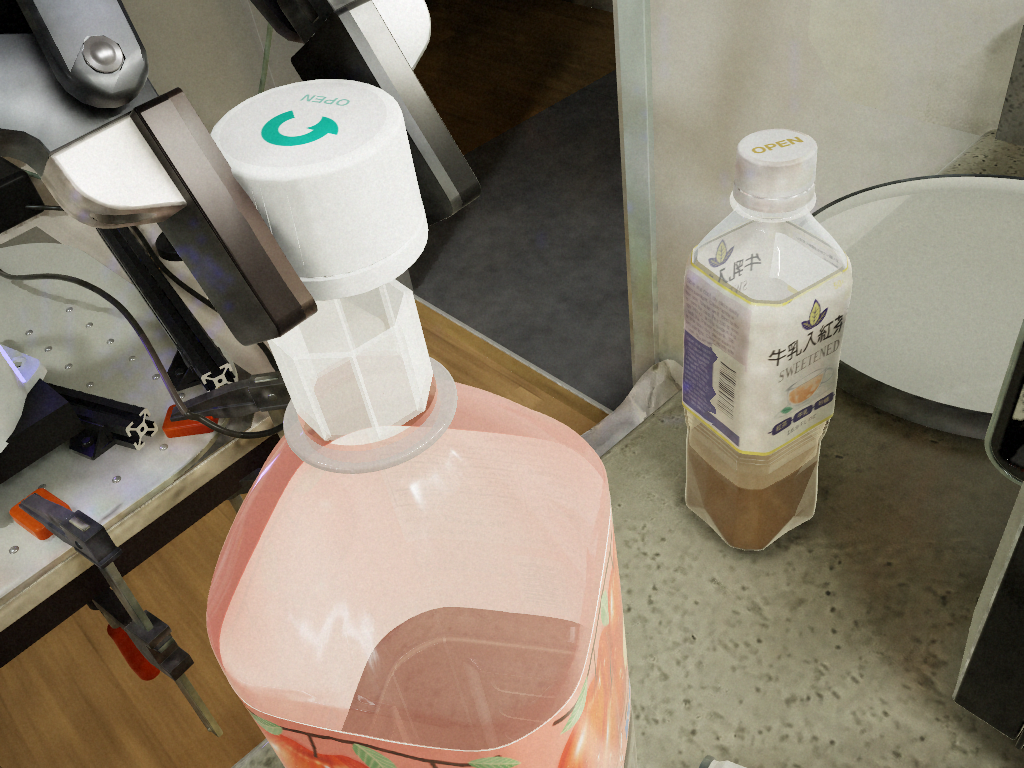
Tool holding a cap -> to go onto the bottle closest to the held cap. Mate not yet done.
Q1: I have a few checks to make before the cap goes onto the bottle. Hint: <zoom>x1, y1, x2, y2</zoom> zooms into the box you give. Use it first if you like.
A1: <zoom>160, 10, 600, 450</zoom>
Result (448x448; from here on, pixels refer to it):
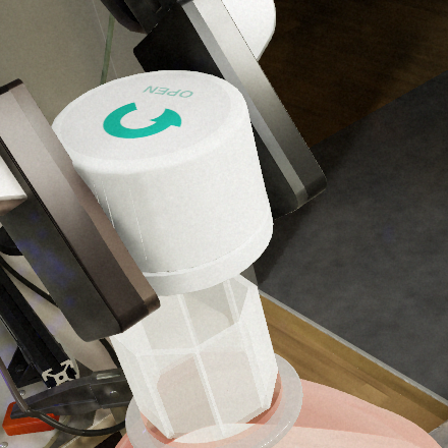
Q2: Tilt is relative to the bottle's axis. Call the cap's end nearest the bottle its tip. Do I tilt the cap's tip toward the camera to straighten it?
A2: Yes.
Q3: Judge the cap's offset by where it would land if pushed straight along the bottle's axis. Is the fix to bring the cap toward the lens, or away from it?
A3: Toward the lens, 6.1 mm.
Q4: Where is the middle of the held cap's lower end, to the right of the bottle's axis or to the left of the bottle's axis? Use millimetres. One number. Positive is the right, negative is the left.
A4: 3.3
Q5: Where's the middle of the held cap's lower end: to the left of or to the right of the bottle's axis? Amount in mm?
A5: right, 3.3 mm
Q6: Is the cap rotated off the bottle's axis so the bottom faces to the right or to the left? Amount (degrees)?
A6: left, 1°
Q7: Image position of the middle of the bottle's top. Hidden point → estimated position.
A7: (181, 307)
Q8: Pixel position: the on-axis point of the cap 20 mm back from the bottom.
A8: (151, 132)
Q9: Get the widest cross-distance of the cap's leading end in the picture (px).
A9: 189 px
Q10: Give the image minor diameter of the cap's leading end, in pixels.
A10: 106 px
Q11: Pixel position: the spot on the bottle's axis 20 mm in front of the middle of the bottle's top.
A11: (149, 206)
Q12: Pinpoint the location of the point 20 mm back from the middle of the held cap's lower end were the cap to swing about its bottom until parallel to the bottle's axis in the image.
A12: (147, 128)
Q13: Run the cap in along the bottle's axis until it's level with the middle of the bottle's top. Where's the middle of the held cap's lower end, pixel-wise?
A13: (194, 283)
